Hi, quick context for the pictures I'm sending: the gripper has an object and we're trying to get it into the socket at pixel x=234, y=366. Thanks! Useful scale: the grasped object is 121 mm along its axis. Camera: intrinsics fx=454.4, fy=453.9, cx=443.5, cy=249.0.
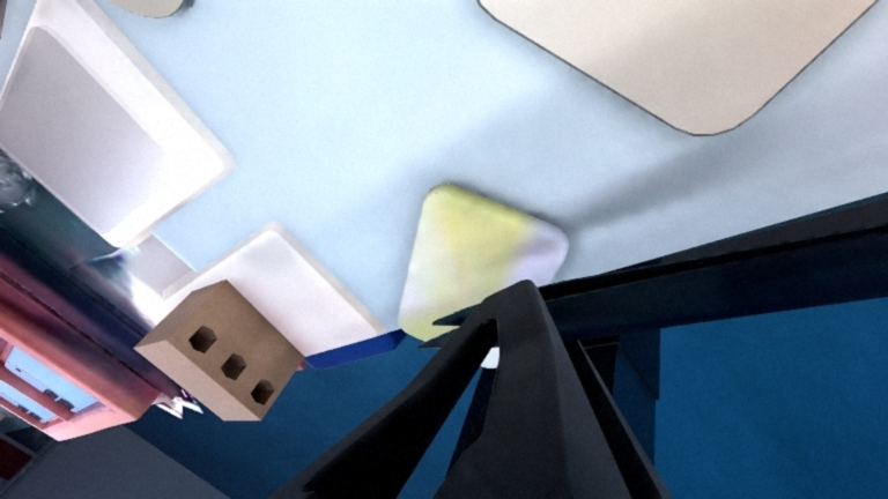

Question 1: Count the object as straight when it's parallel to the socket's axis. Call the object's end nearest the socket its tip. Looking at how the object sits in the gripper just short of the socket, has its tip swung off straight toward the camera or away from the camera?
Its tip has swung 12° away from the camera.
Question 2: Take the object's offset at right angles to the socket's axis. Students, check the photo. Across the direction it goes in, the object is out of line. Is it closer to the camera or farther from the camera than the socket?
Closer
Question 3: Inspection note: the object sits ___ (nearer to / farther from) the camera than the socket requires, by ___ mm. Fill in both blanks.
Nearer to, 17.5 mm
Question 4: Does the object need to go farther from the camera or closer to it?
Farther from the camera, by 17.5 mm.
